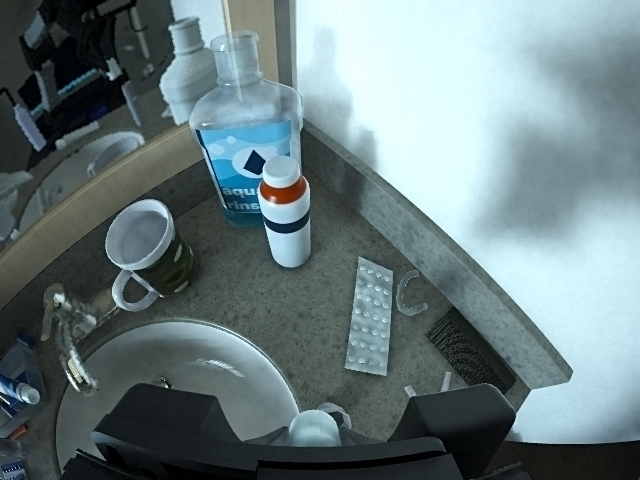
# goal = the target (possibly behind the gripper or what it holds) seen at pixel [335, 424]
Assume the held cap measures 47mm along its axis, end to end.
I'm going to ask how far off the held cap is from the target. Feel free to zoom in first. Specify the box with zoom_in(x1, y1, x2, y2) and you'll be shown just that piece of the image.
zoom_in(250, 340, 390, 480)
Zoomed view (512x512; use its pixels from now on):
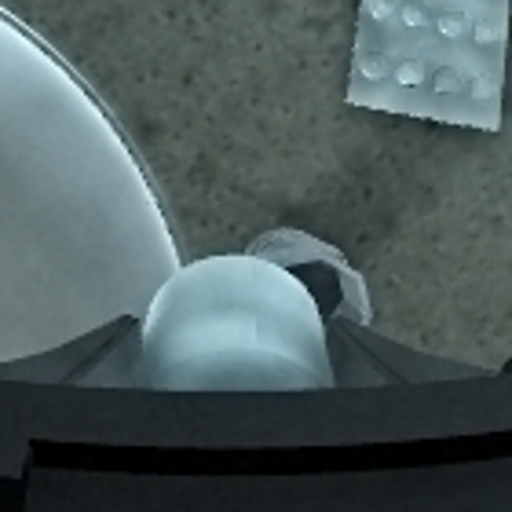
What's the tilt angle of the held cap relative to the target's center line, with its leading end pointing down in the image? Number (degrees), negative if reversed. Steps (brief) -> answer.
Leading end at [233, 327]
20 mm back along its center line: [233, 371]
If it were straight, that would be at [233, 342]
The difference has a component of 29.5 px down in the image
At about 5.89 px/mm, that's 29.5 / 5.89 = 5.0 mm
Its rear end leans asin(5.0 / 20) = 14° that way, so its leading end points up in the image
Answer: -14
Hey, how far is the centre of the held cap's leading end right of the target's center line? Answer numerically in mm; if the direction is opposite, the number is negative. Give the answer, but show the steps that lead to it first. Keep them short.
Leading end at [233, 327], target at [312, 308]
Gap along the axis ≈ 30.9 mm
Pushed straight on, it lands at [233, 309]
Its miss has a component of 79.1 px left
Scale that way ≈ 4.96 px/mm
Offset = 79.1 / 4.96 = 15.9 mm
Answer: -15.9
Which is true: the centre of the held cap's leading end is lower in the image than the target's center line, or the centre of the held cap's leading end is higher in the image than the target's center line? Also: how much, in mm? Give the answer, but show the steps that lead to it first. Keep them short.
Leading end at [233, 327], target at [312, 308]
Gap along the axis ≈ 30.9 mm
Pushed straight on, it lands at [233, 309]
Its miss has a component of 0.4 px down in the image
Scale that way ≈ 4.59 px/mm
Offset = 0.4 / 4.59 = 0.1 mm
Answer: lower, 0.1 mm
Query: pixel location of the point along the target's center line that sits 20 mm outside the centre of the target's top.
[320, 319]
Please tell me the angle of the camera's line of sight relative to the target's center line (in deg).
7°
